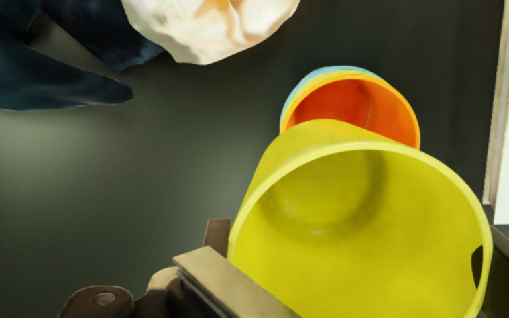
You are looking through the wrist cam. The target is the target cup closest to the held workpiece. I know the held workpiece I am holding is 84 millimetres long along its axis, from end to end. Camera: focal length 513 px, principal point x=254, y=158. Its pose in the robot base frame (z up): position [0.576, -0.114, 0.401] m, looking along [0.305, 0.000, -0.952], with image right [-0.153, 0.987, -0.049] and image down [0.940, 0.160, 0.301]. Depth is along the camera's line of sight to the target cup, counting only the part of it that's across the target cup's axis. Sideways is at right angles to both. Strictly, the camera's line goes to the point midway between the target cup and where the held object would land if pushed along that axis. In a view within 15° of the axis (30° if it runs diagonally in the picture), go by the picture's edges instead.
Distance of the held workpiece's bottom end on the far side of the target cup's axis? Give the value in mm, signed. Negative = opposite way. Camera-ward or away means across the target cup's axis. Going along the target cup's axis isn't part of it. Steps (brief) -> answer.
Leading end at x=320, y=179, target cup at x=349, y=145
Gap along the axis ≈ 61.3 mm
Pushed straight in, it lands at x=312, y=142
Its miss has a component of 14.4 px closer to the camera
Scale that way ≈ 1.72 px/mm
Offset = 14.4 / 1.72 = 8.4 mm
Answer: -8.4
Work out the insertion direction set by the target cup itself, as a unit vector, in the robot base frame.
[0.00, 0.00, -1.00]
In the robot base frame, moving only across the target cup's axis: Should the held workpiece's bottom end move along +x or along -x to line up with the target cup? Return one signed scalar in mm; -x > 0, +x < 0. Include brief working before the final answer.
Move right ≈ 18.9 mm, along [-0.49, 0.87, 0.00]
Move farther from the camera ≈ 8.4 mm, along [0.87, 0.49, 0.00]
x: 18.9 × -0.49 + 8.4 × 0.87 = -2.0 mm
Answer: +2.0
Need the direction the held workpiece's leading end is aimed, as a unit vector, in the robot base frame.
[0.03, -0.06, -1.00]
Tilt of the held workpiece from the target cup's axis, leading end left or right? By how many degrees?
4 deg left
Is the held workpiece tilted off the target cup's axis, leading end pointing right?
no
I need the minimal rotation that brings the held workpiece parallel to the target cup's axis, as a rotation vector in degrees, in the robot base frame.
[3, 2, 0]
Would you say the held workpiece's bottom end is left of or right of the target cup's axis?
left
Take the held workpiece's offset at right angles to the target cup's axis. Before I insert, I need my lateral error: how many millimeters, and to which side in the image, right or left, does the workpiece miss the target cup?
18.9 mm, left
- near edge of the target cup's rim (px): x=328, y=82
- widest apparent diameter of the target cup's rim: 134 px
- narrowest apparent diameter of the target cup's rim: 125 px
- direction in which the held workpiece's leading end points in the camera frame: [-0.01, -0.28, 0.96]
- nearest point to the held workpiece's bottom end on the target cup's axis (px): x=366, y=183
